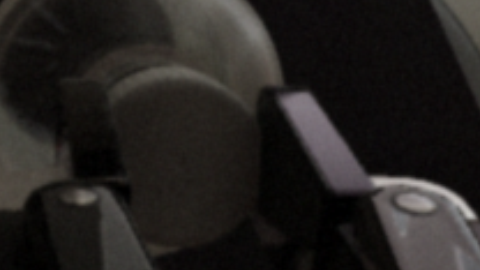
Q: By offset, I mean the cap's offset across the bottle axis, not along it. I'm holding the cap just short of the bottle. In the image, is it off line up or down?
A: down
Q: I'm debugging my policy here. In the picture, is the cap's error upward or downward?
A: Downward
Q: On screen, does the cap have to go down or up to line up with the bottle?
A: Up
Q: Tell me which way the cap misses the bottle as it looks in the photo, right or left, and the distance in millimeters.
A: Right, 1.4 millimeters
